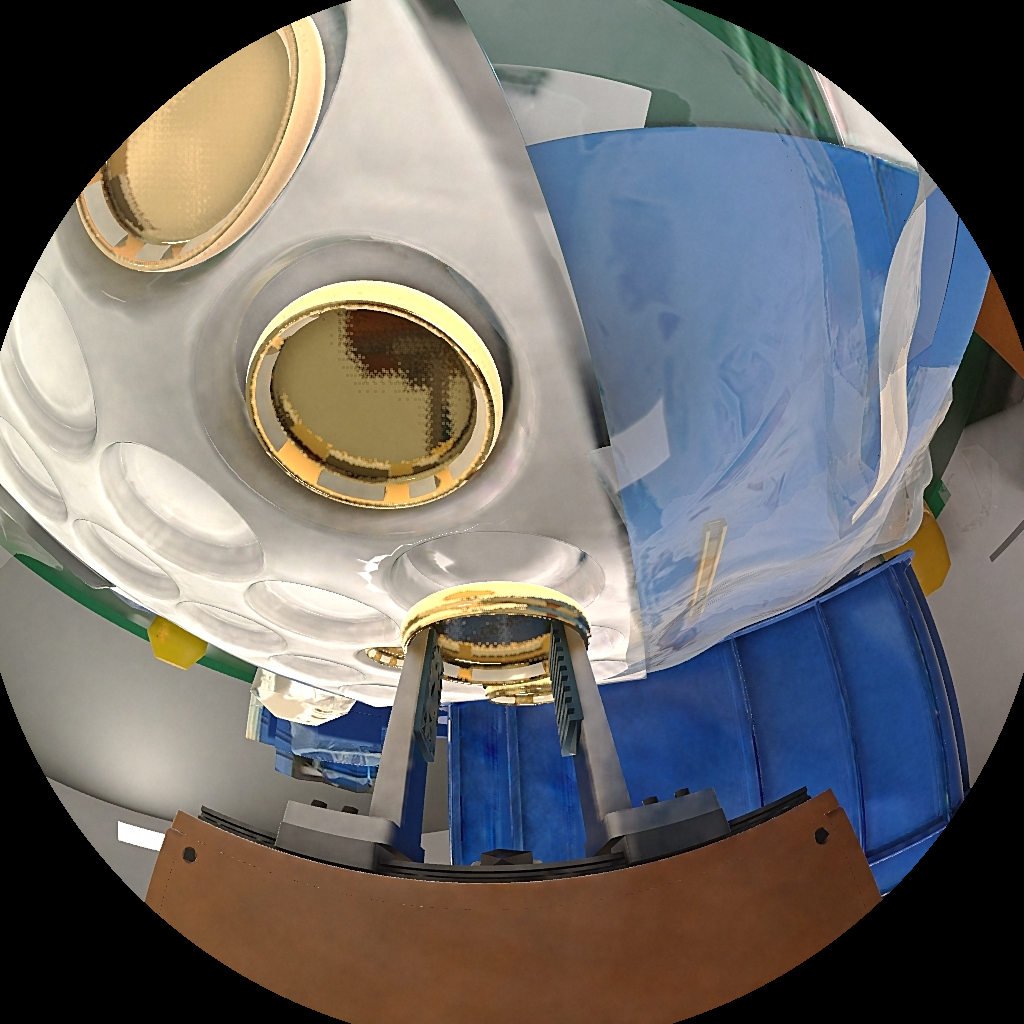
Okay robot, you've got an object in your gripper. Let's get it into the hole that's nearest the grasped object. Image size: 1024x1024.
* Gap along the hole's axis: 16 mm
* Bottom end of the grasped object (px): [495, 630]
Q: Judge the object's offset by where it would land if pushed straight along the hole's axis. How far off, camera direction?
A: 4 mm too close to the camera.
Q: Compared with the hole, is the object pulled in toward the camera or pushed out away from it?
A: Pulled in
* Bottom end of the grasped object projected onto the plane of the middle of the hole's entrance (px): [494, 590]
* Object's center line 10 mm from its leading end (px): [496, 655]
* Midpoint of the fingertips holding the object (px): [496, 647]
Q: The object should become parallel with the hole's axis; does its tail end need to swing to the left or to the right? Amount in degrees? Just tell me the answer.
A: 0 degrees
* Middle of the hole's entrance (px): [496, 594]
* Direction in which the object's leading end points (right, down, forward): [-0.05, -0.70, 0.71]
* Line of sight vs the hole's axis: 65 degrees
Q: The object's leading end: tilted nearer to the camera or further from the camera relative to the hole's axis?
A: Further
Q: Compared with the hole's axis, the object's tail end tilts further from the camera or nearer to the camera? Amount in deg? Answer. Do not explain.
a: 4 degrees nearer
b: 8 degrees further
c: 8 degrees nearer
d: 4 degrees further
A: c
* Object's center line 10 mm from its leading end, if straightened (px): [496, 656]
